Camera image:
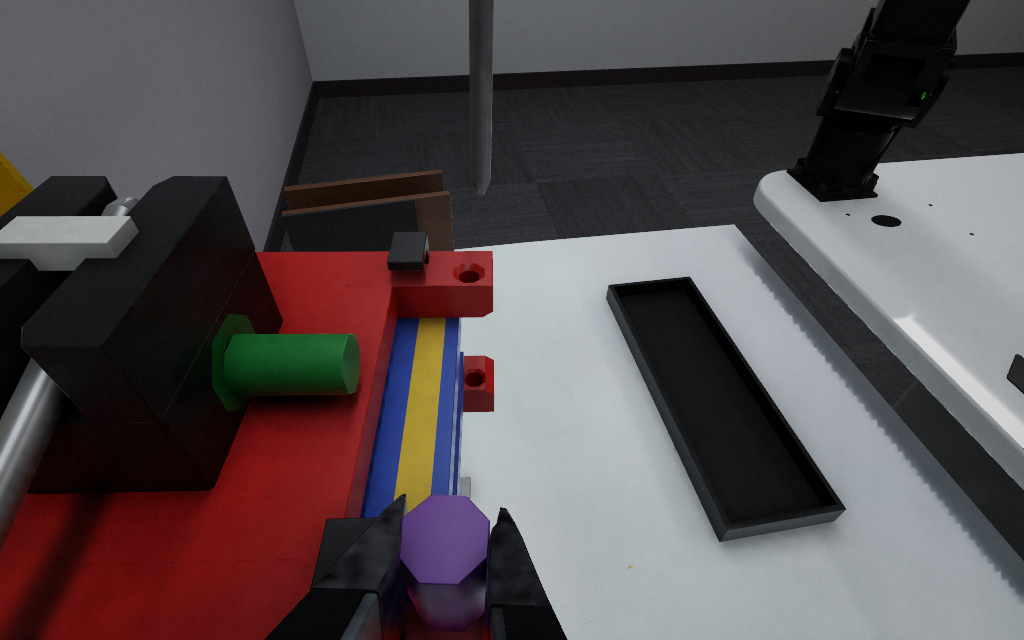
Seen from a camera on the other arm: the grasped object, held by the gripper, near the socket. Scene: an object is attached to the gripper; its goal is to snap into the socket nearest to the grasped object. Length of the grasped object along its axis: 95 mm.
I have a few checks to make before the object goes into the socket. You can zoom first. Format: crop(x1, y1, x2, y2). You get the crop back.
crop(320, 110, 560, 350)
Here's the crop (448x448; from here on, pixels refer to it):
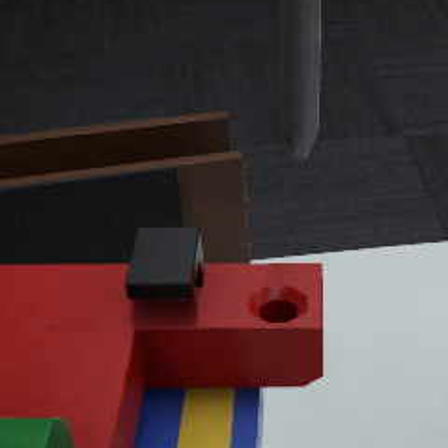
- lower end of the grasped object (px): (300,156)
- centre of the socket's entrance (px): (278,303)
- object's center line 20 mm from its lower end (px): (300,40)
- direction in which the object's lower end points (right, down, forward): [-0.04, 0.73, 0.68]
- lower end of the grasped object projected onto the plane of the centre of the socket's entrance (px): (304,310)

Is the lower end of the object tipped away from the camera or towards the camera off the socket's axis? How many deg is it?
towards, 1°

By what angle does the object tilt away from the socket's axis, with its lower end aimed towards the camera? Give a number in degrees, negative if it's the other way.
1

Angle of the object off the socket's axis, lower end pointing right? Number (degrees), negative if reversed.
-2

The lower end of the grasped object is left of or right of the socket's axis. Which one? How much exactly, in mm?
right, 5.0 mm

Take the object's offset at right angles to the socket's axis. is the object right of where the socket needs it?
yes

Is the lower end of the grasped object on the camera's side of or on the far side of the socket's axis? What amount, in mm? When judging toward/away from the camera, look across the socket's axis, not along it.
camera's side, 2.3 mm

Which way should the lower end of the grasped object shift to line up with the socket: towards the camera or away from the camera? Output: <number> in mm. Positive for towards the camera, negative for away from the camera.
-2.3
